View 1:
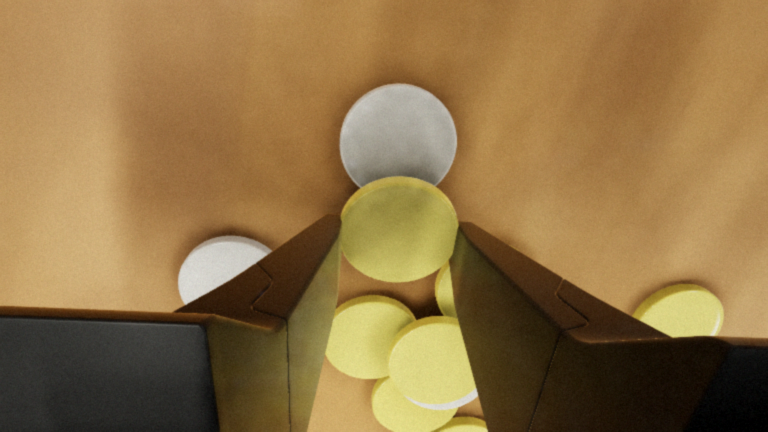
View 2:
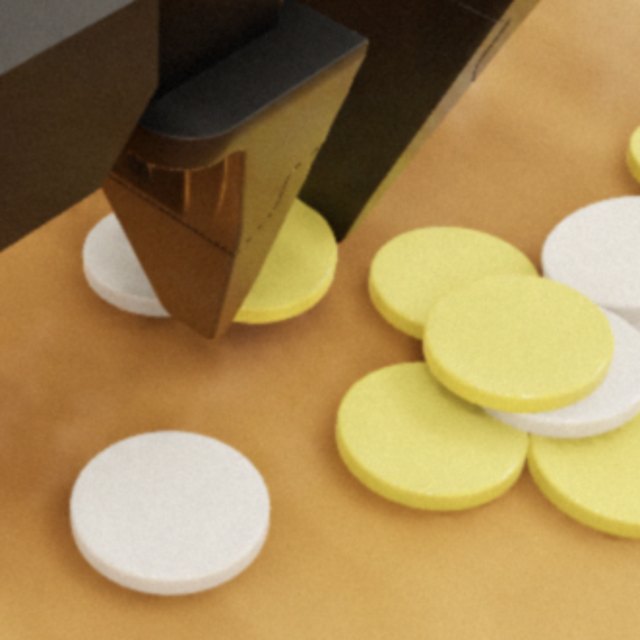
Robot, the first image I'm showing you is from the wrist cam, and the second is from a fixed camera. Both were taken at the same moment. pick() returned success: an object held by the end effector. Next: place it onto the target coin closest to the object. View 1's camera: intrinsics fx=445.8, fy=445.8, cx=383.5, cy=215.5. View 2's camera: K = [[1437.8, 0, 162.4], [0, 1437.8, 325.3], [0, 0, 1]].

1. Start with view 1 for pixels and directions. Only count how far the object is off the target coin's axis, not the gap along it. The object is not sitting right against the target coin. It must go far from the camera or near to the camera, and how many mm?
Near to the camera, by 17 mm.
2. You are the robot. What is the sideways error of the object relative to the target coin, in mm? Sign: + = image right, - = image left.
-6 mm
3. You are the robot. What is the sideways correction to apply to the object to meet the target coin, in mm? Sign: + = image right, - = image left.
+6 mm
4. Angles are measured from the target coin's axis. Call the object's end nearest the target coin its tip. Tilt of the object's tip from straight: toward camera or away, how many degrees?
Toward, 7°
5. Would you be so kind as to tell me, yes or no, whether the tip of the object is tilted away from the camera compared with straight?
No
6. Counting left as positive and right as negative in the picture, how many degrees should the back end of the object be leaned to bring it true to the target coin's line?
-6°
